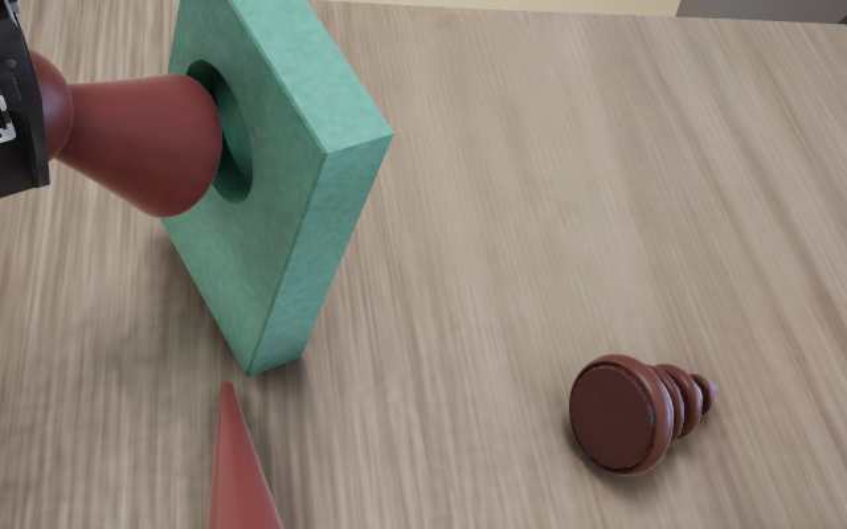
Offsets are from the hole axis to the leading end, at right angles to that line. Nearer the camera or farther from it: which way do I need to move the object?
Nearer the camera.
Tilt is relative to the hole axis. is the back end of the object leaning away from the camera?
no
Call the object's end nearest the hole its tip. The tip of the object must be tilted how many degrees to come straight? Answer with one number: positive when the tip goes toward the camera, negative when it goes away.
+26°
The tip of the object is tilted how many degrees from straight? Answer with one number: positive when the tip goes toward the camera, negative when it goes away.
-26°
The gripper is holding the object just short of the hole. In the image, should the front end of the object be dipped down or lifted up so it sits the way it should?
up
